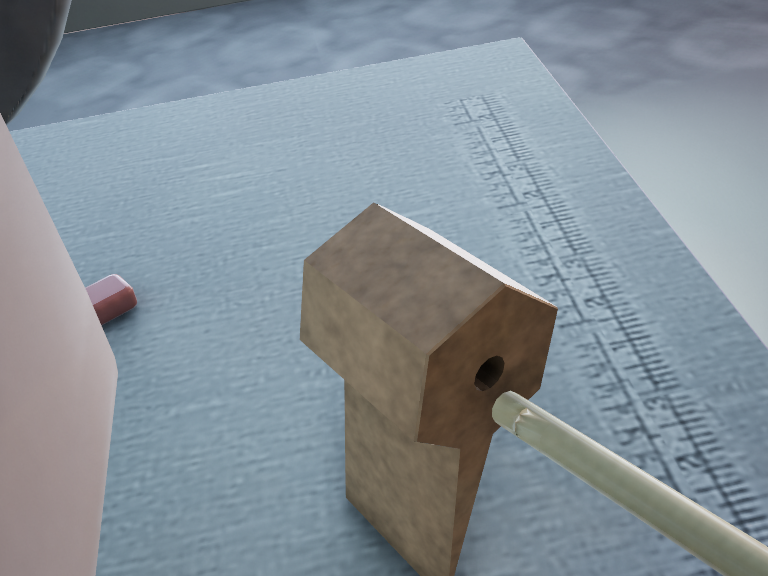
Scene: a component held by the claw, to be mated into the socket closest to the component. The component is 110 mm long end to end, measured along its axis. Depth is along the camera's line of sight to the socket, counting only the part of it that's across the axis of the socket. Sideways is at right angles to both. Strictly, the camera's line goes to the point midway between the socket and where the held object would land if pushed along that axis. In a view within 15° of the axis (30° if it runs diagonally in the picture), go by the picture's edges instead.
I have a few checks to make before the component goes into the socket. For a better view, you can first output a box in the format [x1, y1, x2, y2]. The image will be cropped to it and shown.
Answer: [410, 336, 650, 576]
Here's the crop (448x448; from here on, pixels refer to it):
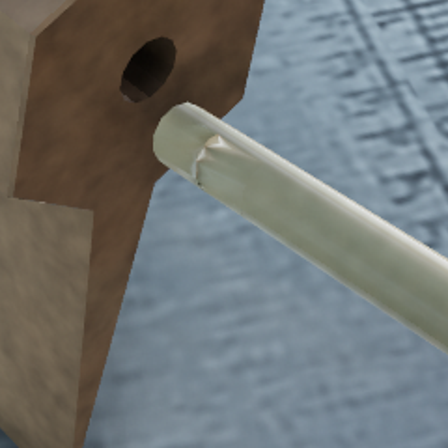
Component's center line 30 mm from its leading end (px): (377, 261)
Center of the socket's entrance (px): (148, 70)
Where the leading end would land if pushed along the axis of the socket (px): (127, 94)

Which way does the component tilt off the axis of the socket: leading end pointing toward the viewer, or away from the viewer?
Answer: Away

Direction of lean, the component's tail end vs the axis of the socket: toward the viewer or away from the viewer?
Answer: Toward
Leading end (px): (178, 133)
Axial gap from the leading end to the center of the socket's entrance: 9 mm
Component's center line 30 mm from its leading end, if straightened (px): (388, 292)

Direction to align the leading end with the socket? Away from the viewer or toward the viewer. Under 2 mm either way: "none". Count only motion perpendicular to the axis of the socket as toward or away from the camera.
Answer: none

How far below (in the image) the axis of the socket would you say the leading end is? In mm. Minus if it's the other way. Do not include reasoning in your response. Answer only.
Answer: 4

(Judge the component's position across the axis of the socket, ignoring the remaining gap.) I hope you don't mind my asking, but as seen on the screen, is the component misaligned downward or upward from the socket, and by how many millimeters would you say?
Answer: Downward, 4 mm
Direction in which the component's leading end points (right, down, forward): [-0.54, -0.31, 0.79]
